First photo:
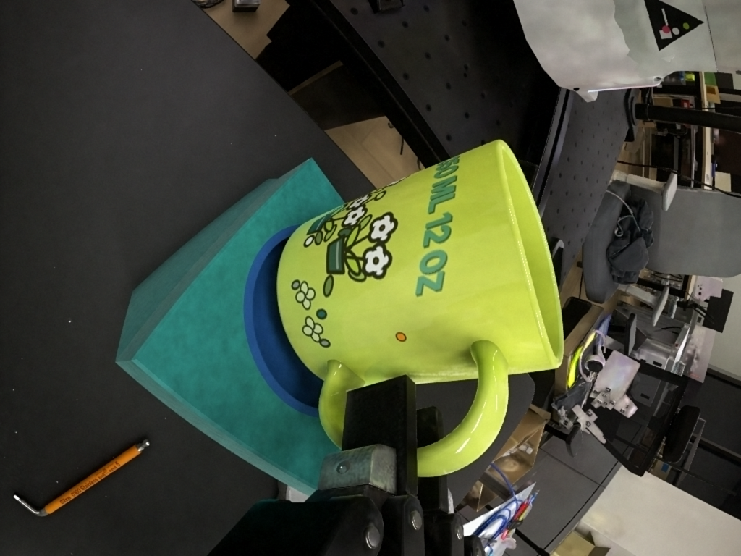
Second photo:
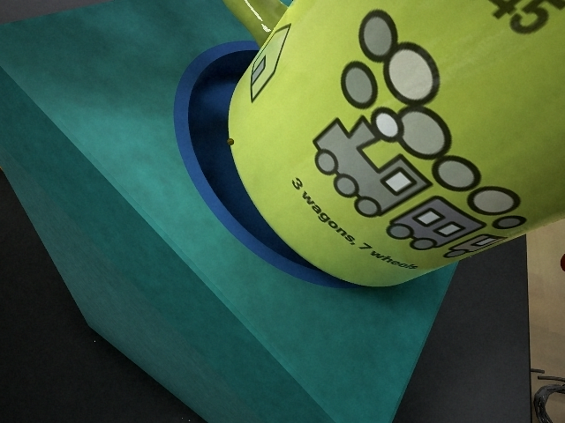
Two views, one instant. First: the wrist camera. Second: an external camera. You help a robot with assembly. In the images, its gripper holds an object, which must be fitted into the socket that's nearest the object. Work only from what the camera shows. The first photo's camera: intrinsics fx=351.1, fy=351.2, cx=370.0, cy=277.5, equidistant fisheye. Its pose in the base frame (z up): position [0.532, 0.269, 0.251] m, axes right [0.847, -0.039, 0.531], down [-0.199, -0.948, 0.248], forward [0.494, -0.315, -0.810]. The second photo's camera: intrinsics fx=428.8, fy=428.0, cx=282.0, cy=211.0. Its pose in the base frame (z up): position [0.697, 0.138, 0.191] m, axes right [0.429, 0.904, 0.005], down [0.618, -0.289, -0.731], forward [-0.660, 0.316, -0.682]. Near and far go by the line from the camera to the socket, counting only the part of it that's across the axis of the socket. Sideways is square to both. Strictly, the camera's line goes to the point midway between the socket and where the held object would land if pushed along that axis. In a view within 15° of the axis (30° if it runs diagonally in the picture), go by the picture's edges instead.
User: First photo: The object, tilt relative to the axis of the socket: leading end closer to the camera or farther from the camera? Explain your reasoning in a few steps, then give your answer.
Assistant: Leading end at [341, 301]
50 mm back along its center line: [433, 278]
If it were straight, that would be at [431, 278]
The difference has a component of 1.7 px farther from the camera
At about 1.05 px/mm, that's 1.7 / 1.05 = 1.6 mm
Its rear end leans asin(1.6 / 50) = 2° that way, so its leading end points closer to the camera
Final answer: closer
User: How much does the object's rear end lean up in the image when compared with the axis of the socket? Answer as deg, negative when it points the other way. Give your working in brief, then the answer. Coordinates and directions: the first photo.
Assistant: Leading end at [341, 301]
50 mm back along its center line: [433, 278]
If it were straight, that would be at [431, 278]
The difference has a component of 0.3 px up in the image
At about 2.43 px/mm, that's 0.3 / 2.43 = 0.1 mm
Its rear end leans asin(0.1 / 50) = 0° that way
Final answer: 0
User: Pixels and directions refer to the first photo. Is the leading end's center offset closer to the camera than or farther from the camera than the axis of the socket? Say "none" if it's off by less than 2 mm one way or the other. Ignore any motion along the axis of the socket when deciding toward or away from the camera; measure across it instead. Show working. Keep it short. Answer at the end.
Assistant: The first photo: leading end at [341, 301], socket at [328, 318]
The second photo: leading end at [342, 164], socket at [312, 151]
Let g be the gap along the axis, d the offset away from the first photo's camera, and s the offset downward in the first photo
s ≈ -6.8 mm
In the first photo it looks 8.2 mm out along the axis: 0.72 g + 0.69 d + 0.02 s = 8.2
In the second photo it looks 4.0 mm out along the axis: 0.78 g - 0.41 d - 0.47 s = 4.0
Solving: g = 4.8 mm, d = 7.1 mm
Final answer: farther
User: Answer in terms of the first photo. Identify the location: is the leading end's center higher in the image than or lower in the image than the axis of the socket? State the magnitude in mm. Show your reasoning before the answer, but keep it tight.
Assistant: Leading end at [341, 301], socket at [328, 318]
Gap along the axis ≈ 4.7 mm
Pushed straight in, it lands at [334, 302]
Its miss has a component of 13.8 px up in the image
Scale that way ≈ 2.04 px/mm
Offset = 13.8 / 2.04 = 6.8 mm
Final answer: 6.8 mm higher
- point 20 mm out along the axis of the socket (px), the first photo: [359, 311]
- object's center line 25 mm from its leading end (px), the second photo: [397, 120]
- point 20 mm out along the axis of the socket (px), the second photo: [350, 114]
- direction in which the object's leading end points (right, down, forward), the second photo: [-0.52, 0.42, 0.74]
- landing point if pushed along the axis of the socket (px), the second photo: [333, 171]
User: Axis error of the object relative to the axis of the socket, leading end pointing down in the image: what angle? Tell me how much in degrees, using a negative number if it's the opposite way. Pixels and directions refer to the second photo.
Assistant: -2
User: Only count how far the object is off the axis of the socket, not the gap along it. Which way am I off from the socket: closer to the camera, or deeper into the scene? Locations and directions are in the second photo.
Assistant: Deeper into the scene.
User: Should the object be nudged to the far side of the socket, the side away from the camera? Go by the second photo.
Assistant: No
